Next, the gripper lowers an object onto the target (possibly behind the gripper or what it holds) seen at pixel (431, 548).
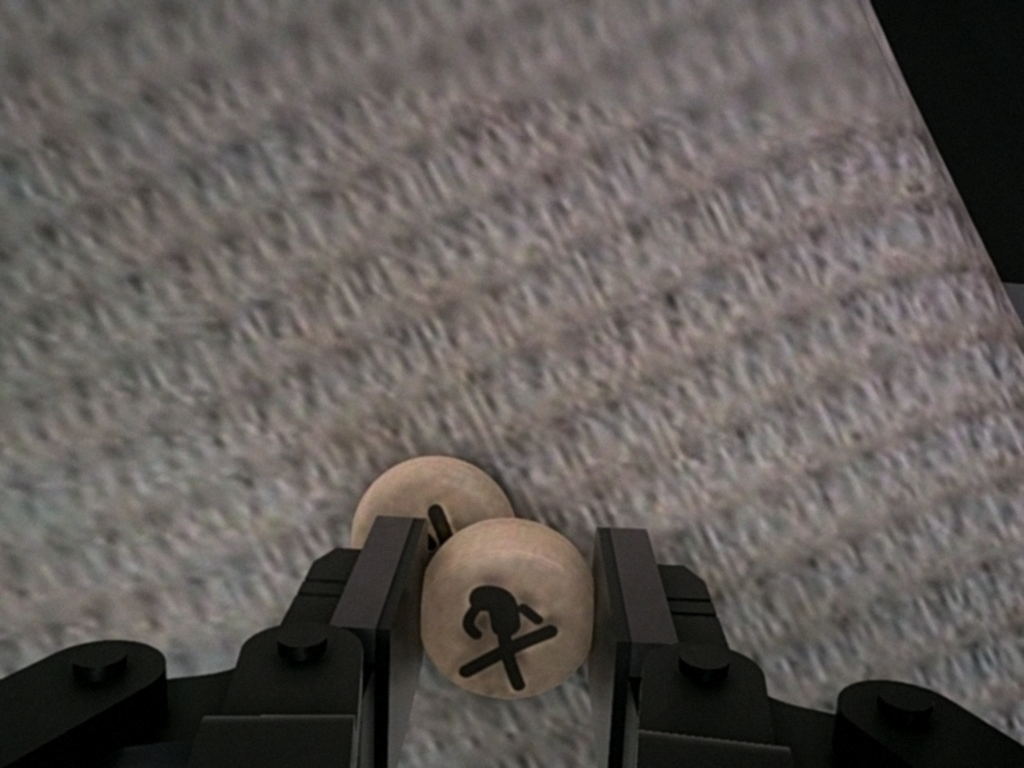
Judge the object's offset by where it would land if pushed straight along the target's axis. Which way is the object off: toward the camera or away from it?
Away from the camera, 2.0 mm.

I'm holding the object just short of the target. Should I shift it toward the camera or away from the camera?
I should shift it toward the camera.

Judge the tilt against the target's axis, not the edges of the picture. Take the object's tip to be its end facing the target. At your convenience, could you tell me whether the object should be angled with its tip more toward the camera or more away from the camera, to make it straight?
Away

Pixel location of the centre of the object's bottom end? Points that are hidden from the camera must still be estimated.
x=509, y=587

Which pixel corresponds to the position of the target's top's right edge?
x=510, y=563

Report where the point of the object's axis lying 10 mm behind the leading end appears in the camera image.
x=506, y=627

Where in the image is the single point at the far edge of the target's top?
x=417, y=624

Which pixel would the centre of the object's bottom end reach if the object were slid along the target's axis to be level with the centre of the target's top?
x=509, y=576

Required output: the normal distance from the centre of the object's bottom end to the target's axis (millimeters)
12.3
